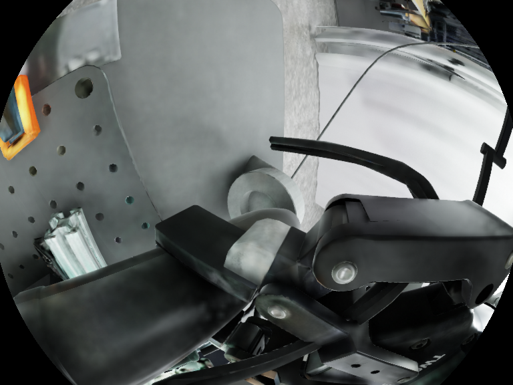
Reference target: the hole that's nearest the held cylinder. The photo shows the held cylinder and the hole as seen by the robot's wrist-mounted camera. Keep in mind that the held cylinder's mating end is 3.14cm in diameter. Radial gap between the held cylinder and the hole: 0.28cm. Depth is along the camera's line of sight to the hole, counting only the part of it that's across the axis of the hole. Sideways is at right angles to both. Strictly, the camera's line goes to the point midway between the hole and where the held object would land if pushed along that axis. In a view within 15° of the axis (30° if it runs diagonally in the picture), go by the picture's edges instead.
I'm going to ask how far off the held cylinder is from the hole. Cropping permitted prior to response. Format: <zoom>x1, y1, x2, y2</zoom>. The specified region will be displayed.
<zoom>110, 125, 370, 385</zoom>
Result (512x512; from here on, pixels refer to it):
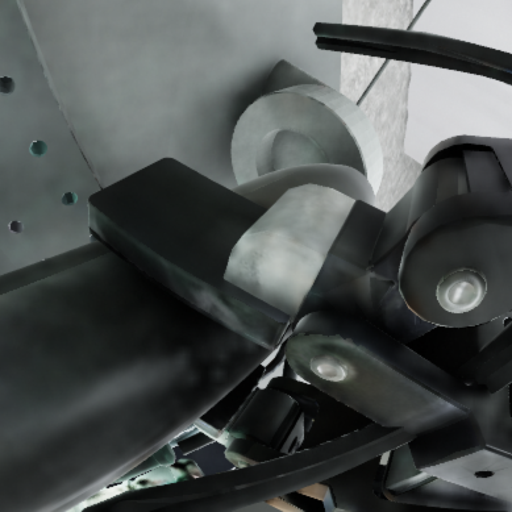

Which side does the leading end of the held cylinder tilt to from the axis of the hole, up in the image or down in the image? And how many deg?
Down, 5 deg

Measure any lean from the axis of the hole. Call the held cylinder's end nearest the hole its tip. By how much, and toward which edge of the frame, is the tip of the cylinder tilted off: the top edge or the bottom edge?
5° toward the bottom edge

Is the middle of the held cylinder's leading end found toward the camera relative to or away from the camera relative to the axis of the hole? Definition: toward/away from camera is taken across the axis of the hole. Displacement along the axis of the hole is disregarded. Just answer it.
Toward

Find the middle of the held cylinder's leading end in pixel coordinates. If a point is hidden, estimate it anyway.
(345, 197)

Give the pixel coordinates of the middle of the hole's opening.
(291, 171)

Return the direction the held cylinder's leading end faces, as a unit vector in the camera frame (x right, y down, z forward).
[0.55, -0.16, 0.82]

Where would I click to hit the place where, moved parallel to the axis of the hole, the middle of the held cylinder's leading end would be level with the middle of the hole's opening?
(351, 190)

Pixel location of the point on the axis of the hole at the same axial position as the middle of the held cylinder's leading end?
(283, 176)
